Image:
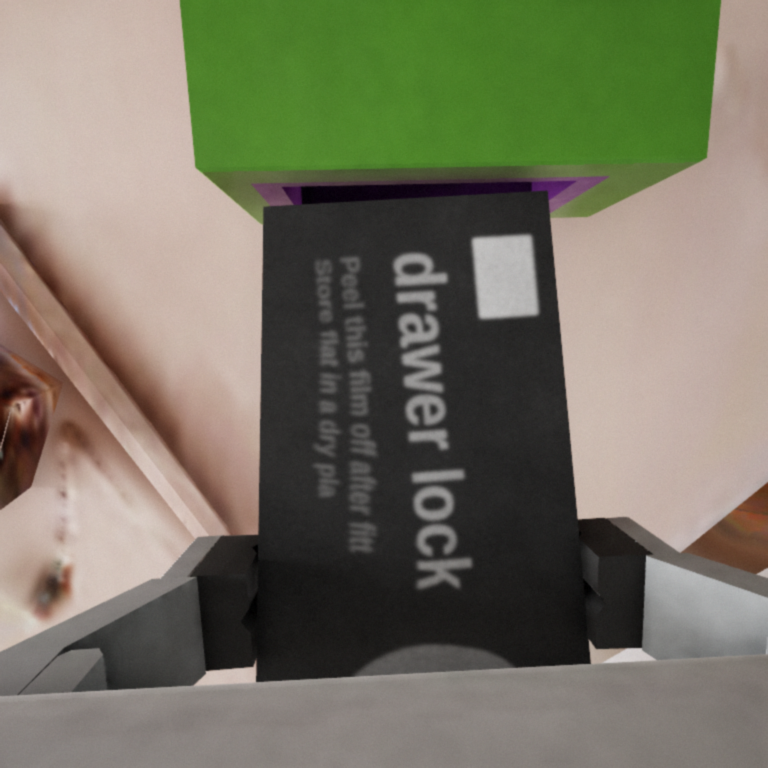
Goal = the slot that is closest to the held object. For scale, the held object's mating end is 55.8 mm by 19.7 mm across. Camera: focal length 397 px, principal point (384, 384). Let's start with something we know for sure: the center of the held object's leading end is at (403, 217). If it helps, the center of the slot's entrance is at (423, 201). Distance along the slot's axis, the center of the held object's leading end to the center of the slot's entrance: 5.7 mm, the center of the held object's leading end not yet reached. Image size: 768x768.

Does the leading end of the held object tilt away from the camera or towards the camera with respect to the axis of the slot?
Away

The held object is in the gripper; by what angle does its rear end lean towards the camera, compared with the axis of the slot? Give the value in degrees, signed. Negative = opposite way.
+10

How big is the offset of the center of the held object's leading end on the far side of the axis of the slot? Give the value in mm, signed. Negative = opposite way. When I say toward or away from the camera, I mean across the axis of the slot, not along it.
-10

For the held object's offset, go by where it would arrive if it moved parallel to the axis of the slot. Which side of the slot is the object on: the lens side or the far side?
the lens side

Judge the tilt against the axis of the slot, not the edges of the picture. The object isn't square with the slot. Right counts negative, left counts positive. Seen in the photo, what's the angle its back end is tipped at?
-2°

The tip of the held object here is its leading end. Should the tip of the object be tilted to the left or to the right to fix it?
The tip should be tilted to the right.

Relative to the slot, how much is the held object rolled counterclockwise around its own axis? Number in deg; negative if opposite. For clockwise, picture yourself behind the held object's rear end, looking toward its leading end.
0
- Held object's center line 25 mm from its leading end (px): (408, 334)
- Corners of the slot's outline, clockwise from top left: (281, 186), (577, 180), (530, 212), (302, 218)
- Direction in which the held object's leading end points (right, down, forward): [-0.04, -1.00, 0.02]
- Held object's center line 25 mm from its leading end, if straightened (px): (405, 335)
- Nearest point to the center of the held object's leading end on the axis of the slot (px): (423, 227)
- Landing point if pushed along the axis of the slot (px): (402, 189)
